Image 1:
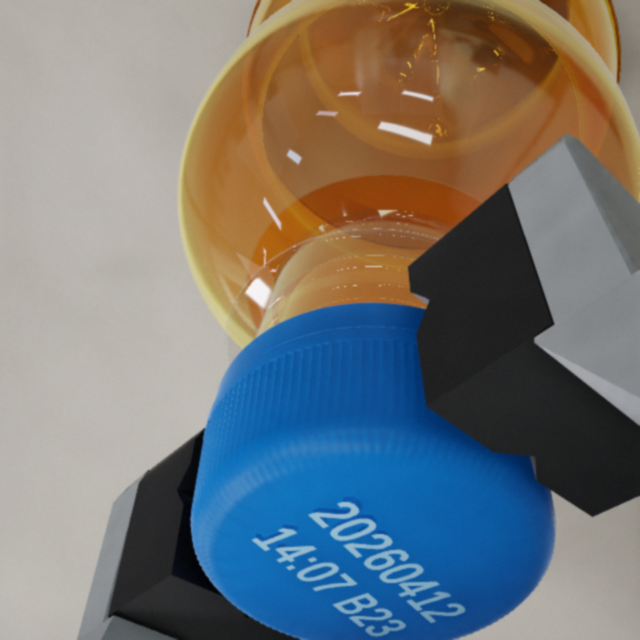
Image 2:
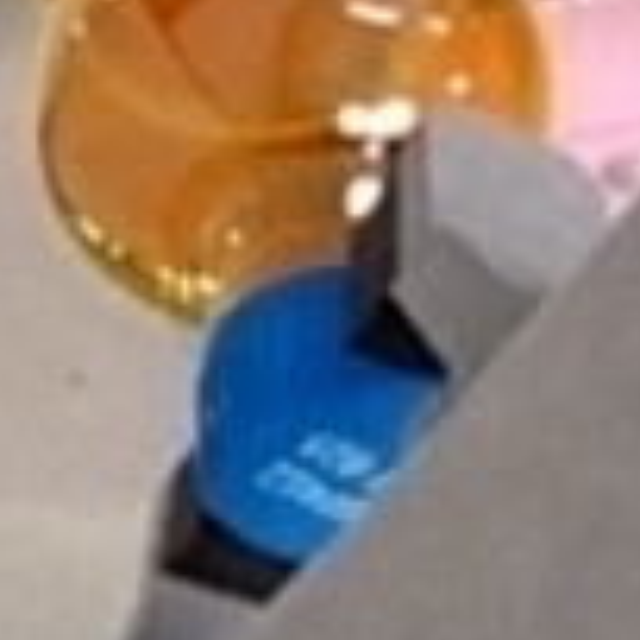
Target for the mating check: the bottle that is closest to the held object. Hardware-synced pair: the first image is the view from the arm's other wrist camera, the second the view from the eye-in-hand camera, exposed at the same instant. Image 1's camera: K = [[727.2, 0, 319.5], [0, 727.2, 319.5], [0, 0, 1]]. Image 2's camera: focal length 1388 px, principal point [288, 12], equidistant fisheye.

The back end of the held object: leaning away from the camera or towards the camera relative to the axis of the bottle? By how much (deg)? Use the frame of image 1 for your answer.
1 degree away
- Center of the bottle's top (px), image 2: [338, 328]
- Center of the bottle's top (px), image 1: [378, 393]
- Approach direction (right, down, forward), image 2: [-0.12, -0.56, 0.82]
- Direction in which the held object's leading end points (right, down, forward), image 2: [-0.01, -0.57, 0.82]
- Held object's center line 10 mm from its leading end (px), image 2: [354, 449]
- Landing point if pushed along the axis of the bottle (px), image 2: [342, 329]
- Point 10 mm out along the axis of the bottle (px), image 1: [366, 474]
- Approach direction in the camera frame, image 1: [0.16, -0.60, 0.78]

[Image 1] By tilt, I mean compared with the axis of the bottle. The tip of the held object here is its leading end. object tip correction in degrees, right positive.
6

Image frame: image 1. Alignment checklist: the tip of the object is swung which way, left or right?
left
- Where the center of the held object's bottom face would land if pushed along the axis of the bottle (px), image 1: [375, 391]
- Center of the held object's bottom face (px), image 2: [349, 363]
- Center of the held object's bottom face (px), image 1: [370, 423]
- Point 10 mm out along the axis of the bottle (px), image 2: [355, 409]

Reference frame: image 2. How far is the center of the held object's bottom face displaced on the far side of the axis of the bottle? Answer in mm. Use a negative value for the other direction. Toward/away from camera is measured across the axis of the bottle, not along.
0
